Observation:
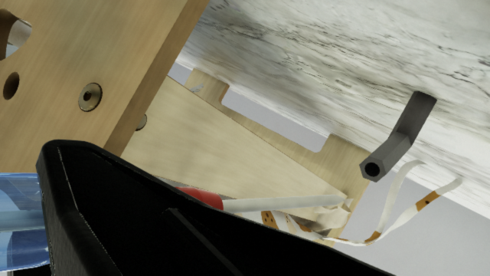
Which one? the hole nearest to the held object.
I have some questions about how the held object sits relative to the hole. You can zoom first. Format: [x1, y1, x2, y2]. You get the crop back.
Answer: [300, 160, 410, 270]
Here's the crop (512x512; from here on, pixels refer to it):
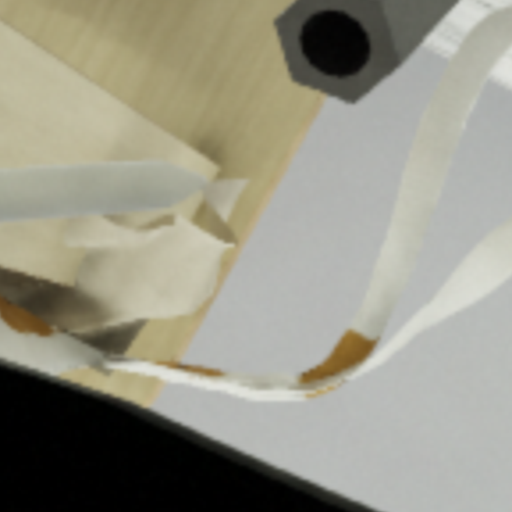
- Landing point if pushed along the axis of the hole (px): (316,66)
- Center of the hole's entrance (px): (334,43)
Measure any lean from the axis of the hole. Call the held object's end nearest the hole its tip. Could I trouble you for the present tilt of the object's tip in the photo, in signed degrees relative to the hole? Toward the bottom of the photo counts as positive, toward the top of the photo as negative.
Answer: +18°
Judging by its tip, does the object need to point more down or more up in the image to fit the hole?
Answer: up
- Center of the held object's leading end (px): (202,181)
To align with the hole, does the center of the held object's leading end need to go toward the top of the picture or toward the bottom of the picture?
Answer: Up
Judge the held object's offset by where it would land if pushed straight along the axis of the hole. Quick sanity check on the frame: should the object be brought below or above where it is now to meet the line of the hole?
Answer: Above
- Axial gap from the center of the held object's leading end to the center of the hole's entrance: 34 mm
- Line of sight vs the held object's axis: 31°
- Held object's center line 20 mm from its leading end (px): (91,189)
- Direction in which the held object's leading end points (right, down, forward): [0.70, 0.07, 0.72]
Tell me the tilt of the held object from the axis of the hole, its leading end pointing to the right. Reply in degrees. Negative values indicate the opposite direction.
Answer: 11
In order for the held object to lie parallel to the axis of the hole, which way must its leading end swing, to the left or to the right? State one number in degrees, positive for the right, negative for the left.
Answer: -11
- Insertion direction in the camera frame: [0.58, -0.27, 0.77]
